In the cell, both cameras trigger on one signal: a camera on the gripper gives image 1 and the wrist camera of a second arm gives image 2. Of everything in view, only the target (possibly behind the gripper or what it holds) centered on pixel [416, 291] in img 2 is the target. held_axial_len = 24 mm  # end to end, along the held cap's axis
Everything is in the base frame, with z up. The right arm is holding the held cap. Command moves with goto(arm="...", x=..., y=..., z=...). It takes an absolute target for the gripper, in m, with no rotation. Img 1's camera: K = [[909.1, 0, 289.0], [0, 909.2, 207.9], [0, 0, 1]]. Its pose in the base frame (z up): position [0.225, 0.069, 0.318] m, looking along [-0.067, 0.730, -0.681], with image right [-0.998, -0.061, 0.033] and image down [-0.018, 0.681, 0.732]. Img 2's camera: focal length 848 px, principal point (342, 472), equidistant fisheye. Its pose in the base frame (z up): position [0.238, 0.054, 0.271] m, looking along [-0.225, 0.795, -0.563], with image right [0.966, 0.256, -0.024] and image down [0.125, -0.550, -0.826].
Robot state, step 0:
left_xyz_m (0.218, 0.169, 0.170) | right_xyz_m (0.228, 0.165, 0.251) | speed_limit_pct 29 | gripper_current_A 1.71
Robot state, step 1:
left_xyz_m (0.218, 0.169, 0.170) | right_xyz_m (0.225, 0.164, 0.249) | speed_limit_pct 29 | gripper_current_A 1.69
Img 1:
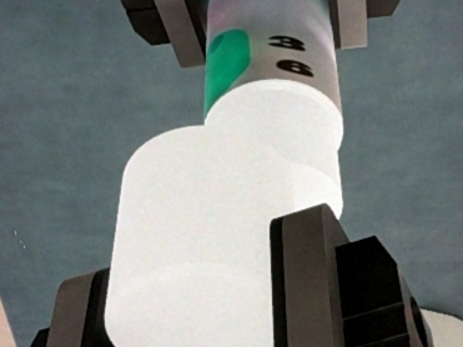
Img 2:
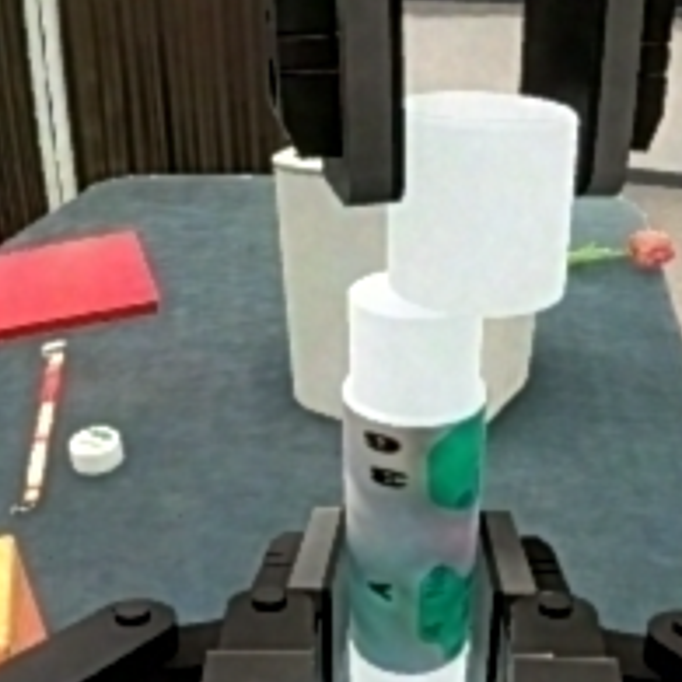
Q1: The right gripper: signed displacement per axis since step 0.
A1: (-0.003, -0.001, -0.002)
